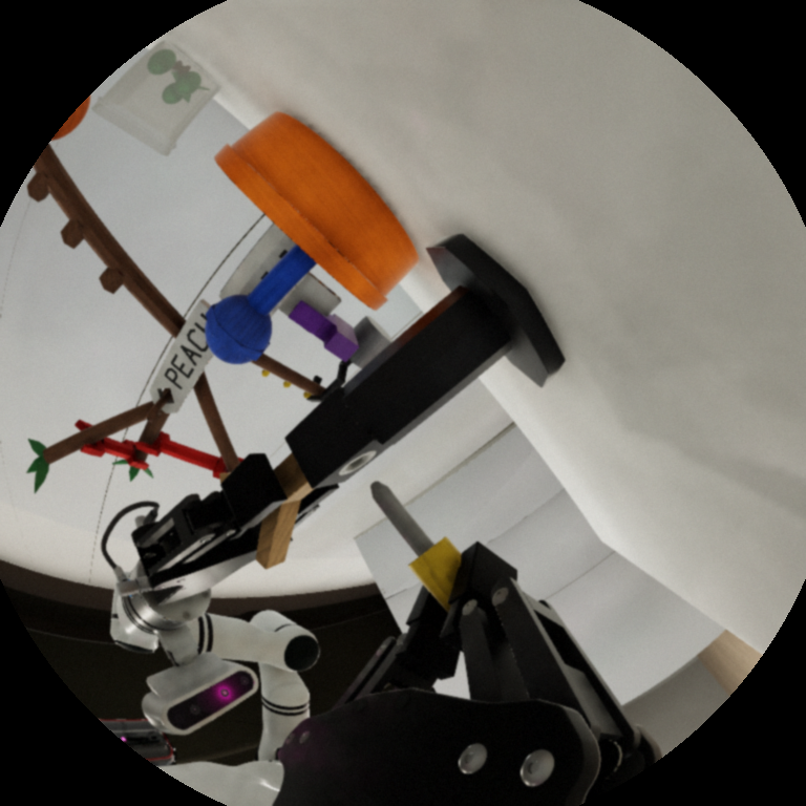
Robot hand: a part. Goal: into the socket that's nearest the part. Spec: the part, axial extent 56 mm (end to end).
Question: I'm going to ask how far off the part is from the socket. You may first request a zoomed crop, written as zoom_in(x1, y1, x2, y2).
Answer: zoom_in(290, 440, 450, 600)
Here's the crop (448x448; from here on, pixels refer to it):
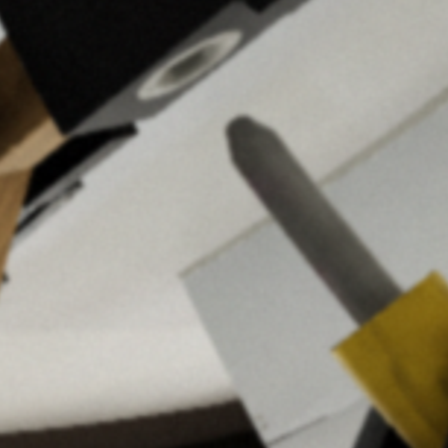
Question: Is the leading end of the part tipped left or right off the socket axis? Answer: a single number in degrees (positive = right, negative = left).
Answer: -3.5
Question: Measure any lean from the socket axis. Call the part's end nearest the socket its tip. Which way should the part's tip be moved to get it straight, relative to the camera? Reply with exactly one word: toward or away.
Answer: toward
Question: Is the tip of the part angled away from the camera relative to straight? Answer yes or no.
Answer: yes
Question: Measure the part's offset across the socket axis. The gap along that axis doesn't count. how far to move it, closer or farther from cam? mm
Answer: closer, 4.4 mm
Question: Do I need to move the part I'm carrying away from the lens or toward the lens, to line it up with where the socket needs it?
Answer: I need to move it toward the lens.
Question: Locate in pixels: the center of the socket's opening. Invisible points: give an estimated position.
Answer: (190, 65)
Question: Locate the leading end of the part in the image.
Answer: (234, 121)
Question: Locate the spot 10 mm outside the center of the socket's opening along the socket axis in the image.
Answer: (236, 137)
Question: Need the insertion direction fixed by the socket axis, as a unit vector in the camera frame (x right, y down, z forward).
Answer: [-0.56, -0.77, 0.30]
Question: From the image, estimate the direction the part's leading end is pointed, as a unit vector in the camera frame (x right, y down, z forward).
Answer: [-0.61, -0.68, 0.42]
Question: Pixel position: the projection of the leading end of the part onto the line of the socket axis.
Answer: (225, 120)
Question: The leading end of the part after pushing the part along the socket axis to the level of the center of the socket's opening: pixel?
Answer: (200, 68)
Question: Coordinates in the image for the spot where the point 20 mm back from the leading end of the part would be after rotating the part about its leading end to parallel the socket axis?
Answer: (328, 261)
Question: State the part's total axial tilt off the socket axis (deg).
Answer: 9.0
